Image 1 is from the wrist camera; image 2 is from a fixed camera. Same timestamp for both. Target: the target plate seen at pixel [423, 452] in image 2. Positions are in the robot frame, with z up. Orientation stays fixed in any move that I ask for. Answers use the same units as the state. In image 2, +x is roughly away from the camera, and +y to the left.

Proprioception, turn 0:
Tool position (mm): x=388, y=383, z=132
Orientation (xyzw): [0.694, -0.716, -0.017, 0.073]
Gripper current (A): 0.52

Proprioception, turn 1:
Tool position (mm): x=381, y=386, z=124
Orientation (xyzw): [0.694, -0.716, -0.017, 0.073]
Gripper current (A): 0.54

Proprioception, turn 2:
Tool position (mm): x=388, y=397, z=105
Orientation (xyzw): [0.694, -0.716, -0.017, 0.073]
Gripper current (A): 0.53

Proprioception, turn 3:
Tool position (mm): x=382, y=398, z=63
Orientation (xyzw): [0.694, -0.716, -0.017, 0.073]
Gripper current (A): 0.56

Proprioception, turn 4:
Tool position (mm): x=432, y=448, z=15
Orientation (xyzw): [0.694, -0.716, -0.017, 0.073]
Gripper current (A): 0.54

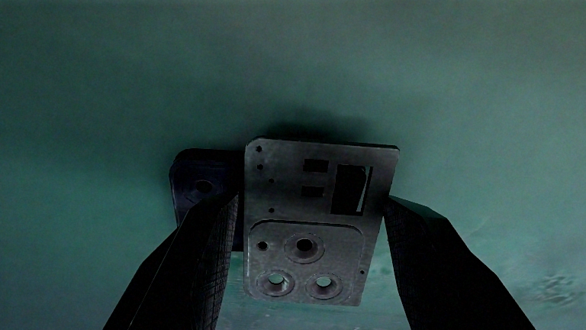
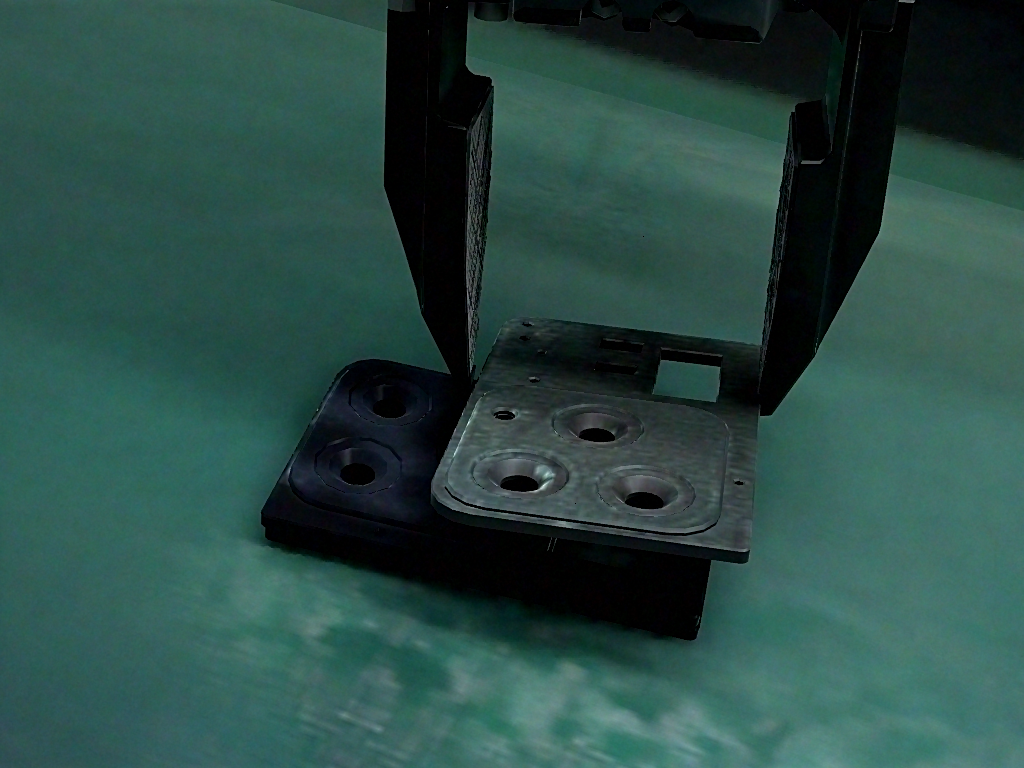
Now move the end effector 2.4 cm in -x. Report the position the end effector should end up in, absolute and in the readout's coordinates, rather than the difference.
x=408, y=448, z=15

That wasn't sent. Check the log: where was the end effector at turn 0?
x=388, y=383, z=132
